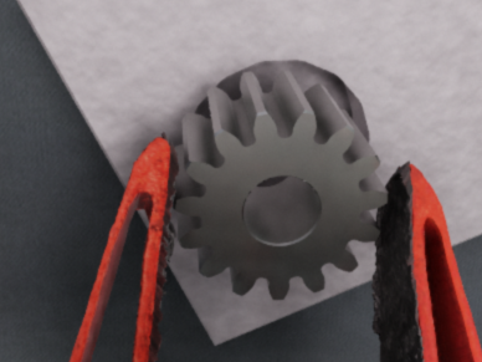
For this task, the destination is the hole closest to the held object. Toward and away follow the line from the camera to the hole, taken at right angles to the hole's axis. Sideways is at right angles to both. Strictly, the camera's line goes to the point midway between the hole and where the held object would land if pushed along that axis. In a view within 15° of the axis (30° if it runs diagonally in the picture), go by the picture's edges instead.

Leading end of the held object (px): (264, 157)
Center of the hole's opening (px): (277, 149)
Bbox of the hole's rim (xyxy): [185, 60, 367, 230]
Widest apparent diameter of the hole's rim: 186 px
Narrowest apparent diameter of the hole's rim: 167 px
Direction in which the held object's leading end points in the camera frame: [-0.05, -0.38, 0.92]
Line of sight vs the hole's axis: 25.9°
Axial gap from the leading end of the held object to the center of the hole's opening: 0.0083 m
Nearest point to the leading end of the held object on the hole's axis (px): (284, 163)
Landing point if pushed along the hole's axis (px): (259, 143)
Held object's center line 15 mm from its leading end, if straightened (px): (275, 186)

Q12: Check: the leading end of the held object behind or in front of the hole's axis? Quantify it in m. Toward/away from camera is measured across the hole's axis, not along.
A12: In front, 0.0034 m

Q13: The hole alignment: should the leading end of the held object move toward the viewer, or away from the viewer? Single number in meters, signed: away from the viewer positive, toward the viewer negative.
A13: 0.0034

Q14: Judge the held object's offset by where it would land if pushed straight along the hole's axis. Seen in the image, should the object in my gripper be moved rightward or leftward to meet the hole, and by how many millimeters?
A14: Rightward, 3.7 mm

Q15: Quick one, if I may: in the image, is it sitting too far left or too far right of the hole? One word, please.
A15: left
